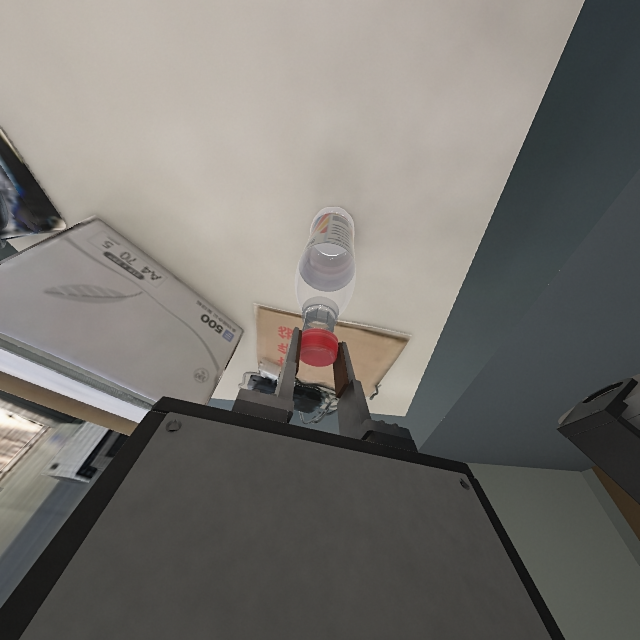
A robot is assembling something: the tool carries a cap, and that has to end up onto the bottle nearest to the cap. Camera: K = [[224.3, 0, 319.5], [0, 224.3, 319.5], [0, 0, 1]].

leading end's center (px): (319, 339)
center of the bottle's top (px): (317, 331)
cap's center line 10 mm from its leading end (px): (317, 349)
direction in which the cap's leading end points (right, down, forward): [0.12, -0.77, 0.63]
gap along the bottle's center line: 5.3 mm
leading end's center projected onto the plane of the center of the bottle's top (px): (319, 334)
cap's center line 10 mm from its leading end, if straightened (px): (317, 348)
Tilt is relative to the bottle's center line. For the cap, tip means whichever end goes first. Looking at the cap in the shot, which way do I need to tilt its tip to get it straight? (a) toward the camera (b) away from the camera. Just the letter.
b
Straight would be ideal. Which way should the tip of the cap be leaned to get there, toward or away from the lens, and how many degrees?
Away from the lens, 7°
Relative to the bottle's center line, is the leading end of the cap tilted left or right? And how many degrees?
1 degree right
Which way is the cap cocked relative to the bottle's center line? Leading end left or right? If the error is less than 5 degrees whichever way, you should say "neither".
neither
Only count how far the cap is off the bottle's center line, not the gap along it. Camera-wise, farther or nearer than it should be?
Farther
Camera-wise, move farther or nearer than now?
Nearer
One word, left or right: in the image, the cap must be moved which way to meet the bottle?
left
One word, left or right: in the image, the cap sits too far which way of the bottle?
right
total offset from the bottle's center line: 4.4 mm
